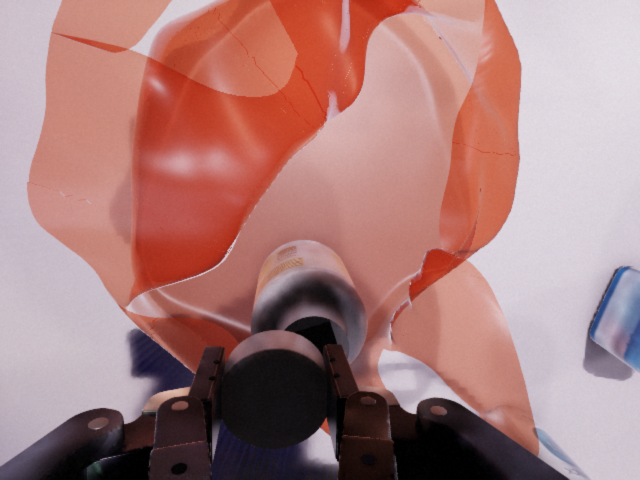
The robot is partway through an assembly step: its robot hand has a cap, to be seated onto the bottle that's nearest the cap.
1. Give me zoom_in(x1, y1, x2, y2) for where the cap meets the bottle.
zoom_in(150, 190, 420, 460)
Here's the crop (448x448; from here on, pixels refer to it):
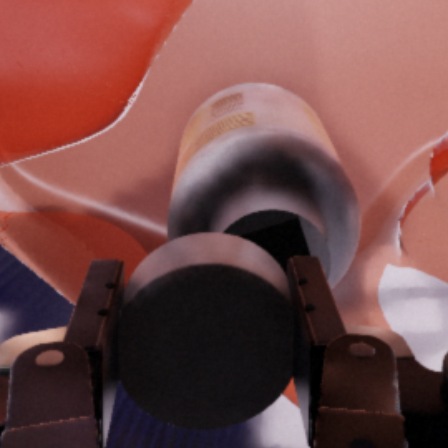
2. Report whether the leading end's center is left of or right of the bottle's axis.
Left
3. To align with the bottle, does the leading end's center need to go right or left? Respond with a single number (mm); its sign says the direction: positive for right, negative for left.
15
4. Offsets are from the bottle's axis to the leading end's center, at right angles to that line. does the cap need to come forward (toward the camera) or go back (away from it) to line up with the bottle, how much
forward, 1 mm
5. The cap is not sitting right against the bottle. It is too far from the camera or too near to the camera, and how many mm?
Too far from the camera, by 1 mm.
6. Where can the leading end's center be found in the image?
(208, 312)
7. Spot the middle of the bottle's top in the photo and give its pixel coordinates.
(270, 266)
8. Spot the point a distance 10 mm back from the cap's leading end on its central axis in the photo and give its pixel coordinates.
(208, 337)
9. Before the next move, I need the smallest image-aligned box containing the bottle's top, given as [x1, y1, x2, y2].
[209, 209, 330, 321]
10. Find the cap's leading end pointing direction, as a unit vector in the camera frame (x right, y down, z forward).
[-0.09, -0.22, 0.97]
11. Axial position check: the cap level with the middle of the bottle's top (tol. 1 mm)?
No
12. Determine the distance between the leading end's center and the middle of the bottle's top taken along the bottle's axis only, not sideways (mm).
18
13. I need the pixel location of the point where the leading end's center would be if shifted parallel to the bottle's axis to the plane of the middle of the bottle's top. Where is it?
(210, 274)
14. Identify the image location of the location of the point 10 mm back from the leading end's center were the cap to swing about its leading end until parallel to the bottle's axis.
(207, 337)
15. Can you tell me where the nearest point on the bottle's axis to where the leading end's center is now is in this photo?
(275, 303)
